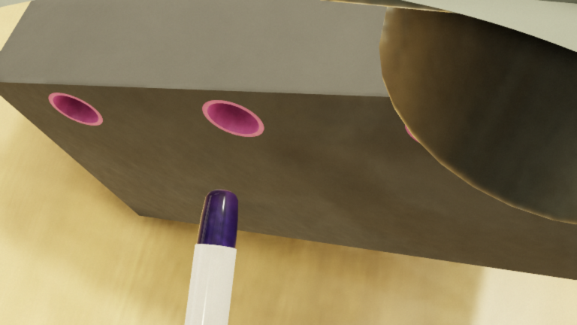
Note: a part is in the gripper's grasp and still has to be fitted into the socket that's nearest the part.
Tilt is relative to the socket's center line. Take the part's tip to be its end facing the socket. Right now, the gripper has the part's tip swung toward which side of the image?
Left
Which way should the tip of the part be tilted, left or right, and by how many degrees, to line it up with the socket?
Right, 14 degrees
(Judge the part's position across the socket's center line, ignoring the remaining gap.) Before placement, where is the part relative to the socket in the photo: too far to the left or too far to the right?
It's too far to the right.
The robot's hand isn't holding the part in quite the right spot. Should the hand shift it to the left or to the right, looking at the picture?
It should shift it to the left.
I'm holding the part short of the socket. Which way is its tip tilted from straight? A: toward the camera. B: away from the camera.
A
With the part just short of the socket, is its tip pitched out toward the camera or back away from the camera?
Out toward the camera
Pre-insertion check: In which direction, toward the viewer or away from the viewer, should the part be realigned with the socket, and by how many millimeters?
Toward the viewer, 3 mm
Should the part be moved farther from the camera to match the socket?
No
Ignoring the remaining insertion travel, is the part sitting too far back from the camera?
Yes.
